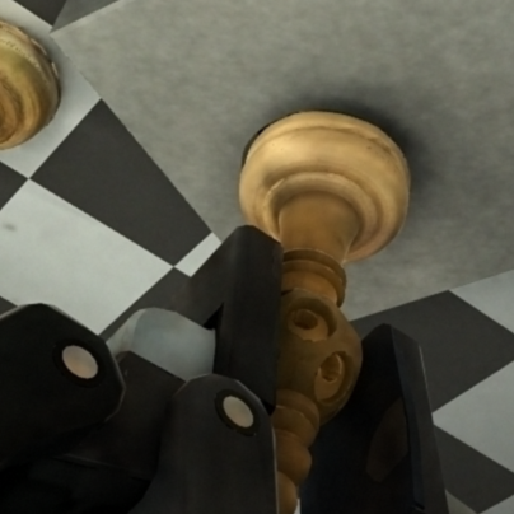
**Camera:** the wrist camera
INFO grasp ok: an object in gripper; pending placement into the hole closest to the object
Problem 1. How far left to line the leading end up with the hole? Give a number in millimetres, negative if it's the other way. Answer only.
0
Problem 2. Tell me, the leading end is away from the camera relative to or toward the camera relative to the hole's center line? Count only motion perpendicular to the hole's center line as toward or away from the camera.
Toward
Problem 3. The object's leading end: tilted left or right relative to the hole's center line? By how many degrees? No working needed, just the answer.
0°
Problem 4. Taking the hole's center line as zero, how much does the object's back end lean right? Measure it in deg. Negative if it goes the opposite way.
0
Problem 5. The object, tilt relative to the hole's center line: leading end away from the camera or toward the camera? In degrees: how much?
Away, 1°
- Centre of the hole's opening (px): [325, 177]
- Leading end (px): [327, 172]
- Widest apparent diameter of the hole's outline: 171 px
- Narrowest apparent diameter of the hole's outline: 126 px
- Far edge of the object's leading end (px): [319, 232]
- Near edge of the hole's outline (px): [334, 110]
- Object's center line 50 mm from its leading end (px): [290, 409]
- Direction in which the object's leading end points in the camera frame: [0.10, -0.59, 0.80]
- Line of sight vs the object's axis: 40°
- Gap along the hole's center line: 8 mm
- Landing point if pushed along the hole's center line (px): [332, 143]
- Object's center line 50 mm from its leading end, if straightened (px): [293, 413]
